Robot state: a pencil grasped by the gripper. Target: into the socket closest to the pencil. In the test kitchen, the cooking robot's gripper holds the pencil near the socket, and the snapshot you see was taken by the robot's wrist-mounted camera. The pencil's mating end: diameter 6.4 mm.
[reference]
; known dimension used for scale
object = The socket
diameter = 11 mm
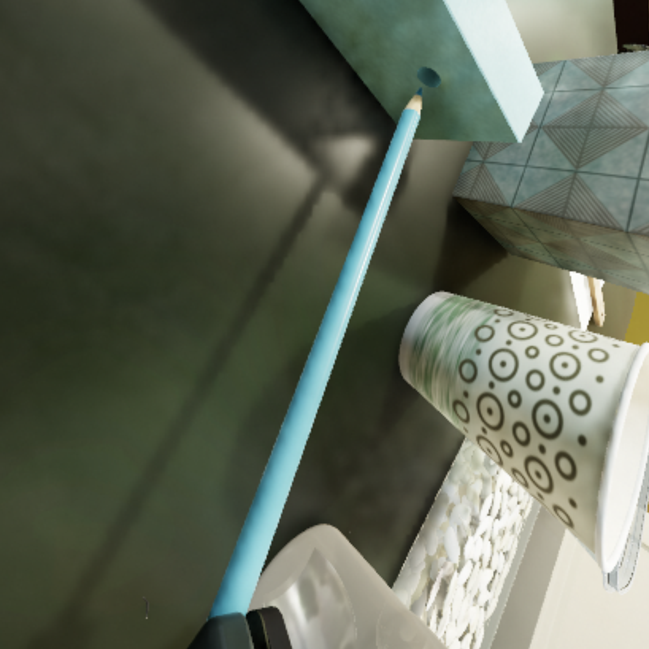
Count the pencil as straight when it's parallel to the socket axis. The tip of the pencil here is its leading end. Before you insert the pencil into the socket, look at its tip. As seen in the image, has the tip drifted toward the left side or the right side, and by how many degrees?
The left side, 10 degrees
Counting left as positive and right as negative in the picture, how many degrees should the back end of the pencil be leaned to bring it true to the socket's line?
10°
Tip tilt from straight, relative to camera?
8° away from the camera.
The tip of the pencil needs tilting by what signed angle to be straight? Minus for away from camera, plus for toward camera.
+8°
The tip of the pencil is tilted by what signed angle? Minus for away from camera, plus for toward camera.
-8°
